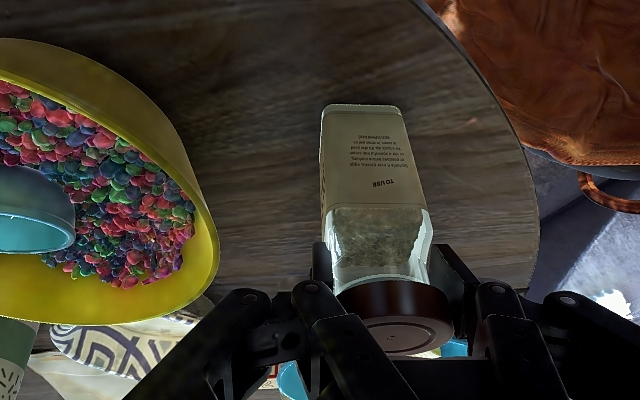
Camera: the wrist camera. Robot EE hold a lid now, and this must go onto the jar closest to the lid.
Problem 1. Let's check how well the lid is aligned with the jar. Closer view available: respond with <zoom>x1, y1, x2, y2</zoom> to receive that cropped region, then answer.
<zoom>290, 200, 470, 380</zoom>
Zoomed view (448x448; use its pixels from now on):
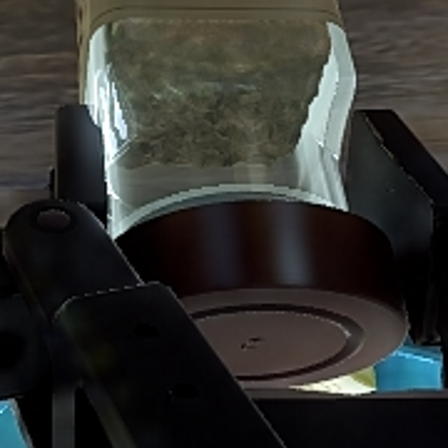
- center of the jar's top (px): [227, 251]
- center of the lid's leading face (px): [242, 265]
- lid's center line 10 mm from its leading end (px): [249, 330]
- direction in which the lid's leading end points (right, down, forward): [0.00, -0.78, 0.62]
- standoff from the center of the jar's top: 2 mm
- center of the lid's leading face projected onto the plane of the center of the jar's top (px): [240, 252]

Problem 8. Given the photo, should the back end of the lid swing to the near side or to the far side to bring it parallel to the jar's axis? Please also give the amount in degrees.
near side, 3.9°

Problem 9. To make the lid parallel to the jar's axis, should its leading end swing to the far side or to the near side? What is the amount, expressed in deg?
far side, 3.9°

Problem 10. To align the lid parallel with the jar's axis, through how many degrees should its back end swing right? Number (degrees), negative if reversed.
2.0

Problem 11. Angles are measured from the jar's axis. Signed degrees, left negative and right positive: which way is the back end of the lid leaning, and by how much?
-2.0°

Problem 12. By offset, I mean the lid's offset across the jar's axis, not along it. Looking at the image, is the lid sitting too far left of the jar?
No

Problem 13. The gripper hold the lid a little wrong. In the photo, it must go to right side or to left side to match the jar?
Left side
